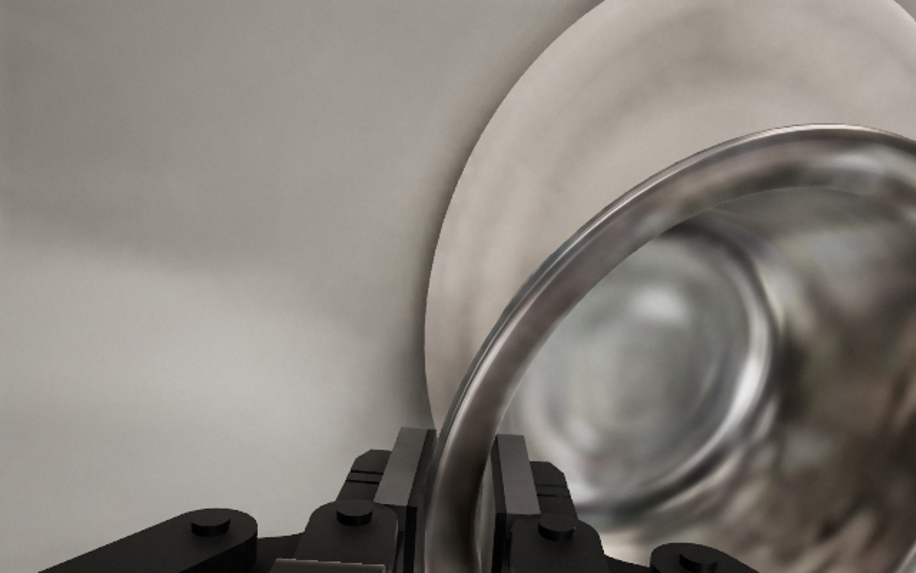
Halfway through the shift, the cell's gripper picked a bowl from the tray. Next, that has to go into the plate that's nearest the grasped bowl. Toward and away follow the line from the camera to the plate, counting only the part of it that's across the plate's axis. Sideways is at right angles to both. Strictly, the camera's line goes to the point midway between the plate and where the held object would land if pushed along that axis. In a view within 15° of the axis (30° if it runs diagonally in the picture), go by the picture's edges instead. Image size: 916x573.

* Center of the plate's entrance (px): [746, 305]
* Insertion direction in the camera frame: [-0.36, -0.23, 0.91]
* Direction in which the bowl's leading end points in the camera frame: [-0.33, -0.34, 0.88]
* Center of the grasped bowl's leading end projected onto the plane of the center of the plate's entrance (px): [608, 360]
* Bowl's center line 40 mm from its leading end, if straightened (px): [742, 439]
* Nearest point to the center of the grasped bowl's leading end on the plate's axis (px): [774, 316]
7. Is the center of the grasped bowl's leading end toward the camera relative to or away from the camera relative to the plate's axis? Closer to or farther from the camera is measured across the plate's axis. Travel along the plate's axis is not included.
Toward
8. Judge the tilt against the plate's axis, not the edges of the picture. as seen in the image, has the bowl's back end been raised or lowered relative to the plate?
it's been lowered.
